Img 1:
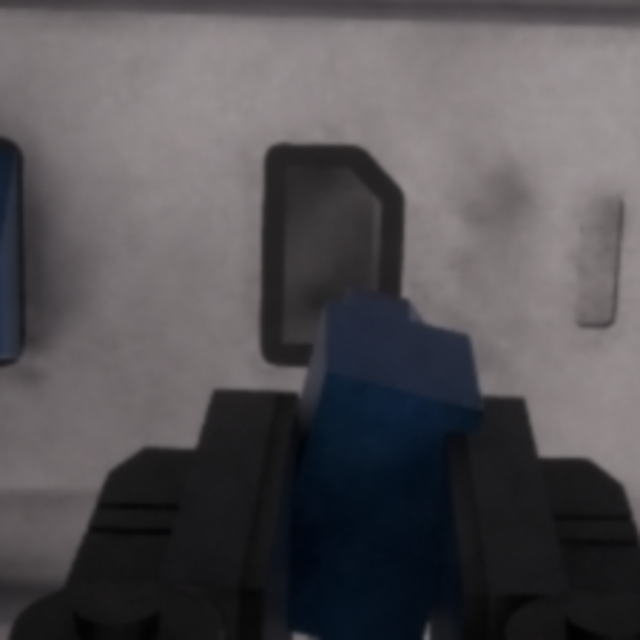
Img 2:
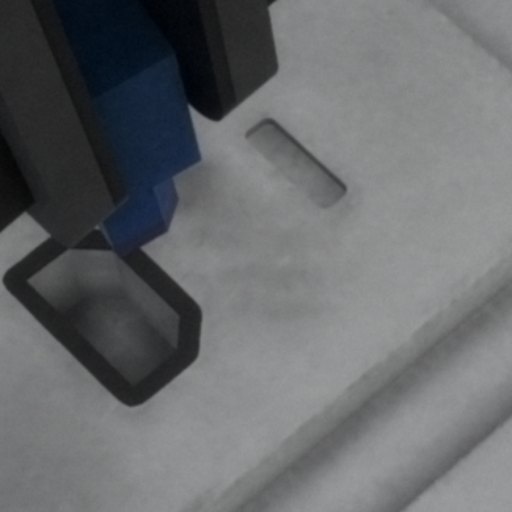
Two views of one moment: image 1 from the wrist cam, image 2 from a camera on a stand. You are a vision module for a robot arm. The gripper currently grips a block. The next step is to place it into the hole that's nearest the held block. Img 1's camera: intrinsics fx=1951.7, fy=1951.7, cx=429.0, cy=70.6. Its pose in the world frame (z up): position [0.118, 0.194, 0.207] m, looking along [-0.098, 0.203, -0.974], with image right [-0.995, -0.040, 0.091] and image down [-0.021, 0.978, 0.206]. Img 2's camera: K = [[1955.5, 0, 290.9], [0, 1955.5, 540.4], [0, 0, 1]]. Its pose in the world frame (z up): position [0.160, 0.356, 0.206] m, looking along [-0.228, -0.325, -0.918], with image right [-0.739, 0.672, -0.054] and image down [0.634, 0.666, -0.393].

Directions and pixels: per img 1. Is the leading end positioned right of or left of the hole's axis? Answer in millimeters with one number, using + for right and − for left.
+1.6
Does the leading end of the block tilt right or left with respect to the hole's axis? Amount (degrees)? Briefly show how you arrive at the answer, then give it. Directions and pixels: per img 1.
Leading end at [369, 387]
20 mm back along its center line: [368, 477]
If it were straight, that would be at [385, 479]
The difference has a component of 16.5 px left
At about 12.66 px/mm, that's 16.5 / 12.66 = 1.3 mm
Its tail end leans asin(1.3 / 20) = 4° that way, so its leading end points right
Answer: 4° right
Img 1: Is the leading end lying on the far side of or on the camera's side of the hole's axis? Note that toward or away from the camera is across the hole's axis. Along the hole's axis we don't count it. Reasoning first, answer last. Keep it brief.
Img 1: leading end at [369, 387], hole at [332, 257]
Img 2: leading end at [113, 174], hole at [111, 305]
Let g be the gap along the axis, d the offset away from img 1's camera, and s the offset to the right in img 1
s ≈ 1.6 mm
In img 1 it looks 11.9 mm out along the axis: 0.3 g + 0.95 d - 0.01 s = 11.9
In img 2 it looks 12.4 mm out along the axis: 0.52 g - 0.68 d + 0.52 s = 12.4
Solving: g = 27.4 mm, d = 3.9 mm
Answer: Far side
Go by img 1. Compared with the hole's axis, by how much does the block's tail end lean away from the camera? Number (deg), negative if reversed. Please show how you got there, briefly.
If it were straight, the block would be seen about 21° from end-on
It's seen about 21° from end-on
Its tail end leans 21 - 21 = 0°
Answer: 0
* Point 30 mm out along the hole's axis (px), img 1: [347, 359]
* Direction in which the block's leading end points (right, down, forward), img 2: [0.11, 0.35, 0.93]
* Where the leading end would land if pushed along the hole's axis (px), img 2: [147, 313]
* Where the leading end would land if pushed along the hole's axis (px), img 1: [353, 290]
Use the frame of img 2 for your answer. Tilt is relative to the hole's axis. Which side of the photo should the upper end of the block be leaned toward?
The right.
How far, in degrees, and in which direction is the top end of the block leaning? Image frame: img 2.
4° to the left
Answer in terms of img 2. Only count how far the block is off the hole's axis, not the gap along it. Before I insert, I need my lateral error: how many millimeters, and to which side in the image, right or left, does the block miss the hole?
3.6 mm, right
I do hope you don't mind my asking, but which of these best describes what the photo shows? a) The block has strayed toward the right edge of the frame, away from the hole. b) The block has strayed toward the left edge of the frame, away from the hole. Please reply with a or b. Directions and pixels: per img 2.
a
